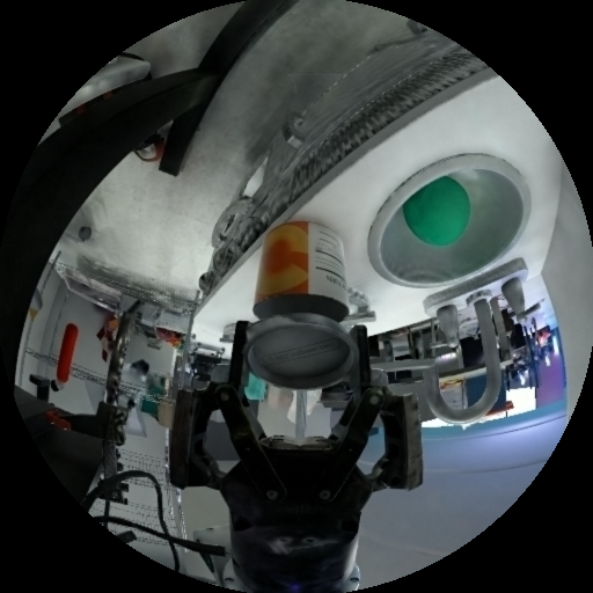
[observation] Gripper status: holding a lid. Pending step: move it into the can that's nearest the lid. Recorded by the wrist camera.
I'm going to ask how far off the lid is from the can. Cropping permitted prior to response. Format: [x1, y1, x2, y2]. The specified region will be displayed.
[160, 230, 370, 440]
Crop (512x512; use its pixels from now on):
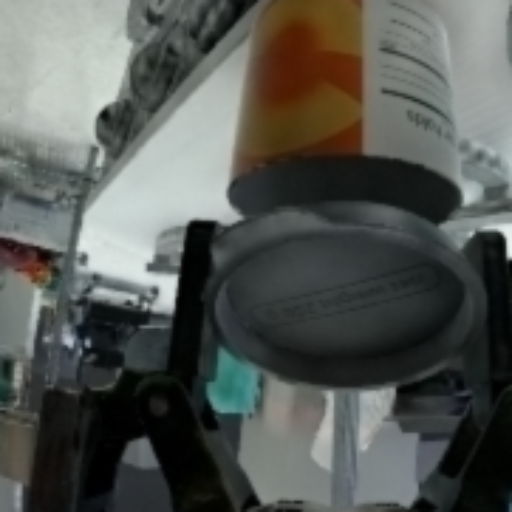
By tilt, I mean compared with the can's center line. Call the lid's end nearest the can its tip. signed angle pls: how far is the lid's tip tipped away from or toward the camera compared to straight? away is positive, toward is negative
+27°
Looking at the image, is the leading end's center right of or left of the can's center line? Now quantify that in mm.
Right, 0.6 mm
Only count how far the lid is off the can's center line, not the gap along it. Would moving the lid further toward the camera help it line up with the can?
No
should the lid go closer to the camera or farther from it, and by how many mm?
farther from the camera, 8.4 mm
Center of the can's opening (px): (344, 205)
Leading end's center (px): (345, 294)
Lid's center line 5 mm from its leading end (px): (344, 311)
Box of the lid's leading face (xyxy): [220, 201, 470, 358]
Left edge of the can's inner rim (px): (232, 202)
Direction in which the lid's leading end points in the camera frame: [0.03, -0.59, 0.80]
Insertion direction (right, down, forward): [0.03, -0.90, 0.44]
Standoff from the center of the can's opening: 26.4 mm
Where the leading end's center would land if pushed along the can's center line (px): (347, 193)
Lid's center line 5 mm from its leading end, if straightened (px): (344, 315)
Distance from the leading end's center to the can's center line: 8.4 mm
